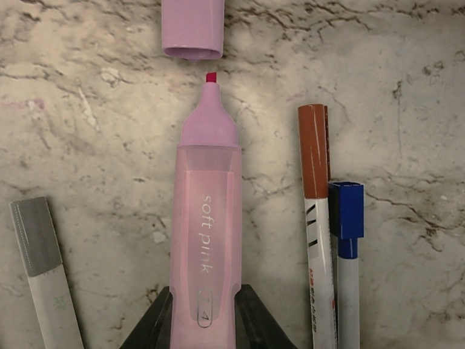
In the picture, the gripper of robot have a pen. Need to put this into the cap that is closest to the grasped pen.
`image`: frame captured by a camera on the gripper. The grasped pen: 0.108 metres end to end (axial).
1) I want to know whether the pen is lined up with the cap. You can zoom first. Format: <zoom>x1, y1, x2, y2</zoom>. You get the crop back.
<zoom>110, 0, 300, 190</zoom>
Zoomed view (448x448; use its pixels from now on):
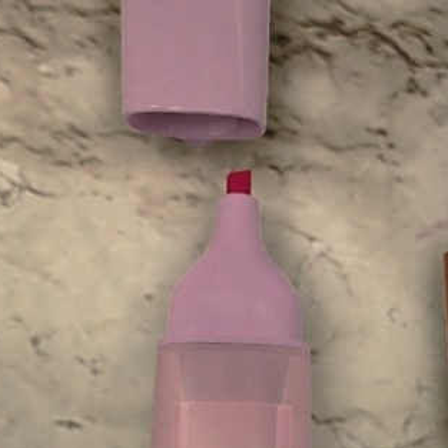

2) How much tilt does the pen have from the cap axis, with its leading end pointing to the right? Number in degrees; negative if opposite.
1

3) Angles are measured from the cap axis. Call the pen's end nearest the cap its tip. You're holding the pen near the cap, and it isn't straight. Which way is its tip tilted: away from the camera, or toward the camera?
away

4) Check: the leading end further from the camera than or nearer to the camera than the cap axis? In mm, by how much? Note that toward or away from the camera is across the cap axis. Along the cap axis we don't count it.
Nearer, 2.3 mm

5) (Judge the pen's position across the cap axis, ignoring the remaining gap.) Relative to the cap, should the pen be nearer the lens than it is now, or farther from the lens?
Farther
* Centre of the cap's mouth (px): [195, 126]
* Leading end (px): [239, 169]
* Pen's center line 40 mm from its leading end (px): [233, 403]
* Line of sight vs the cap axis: 73°
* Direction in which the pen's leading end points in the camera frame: [0.02, -1.00, 0.10]
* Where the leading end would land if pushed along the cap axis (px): [240, 124]
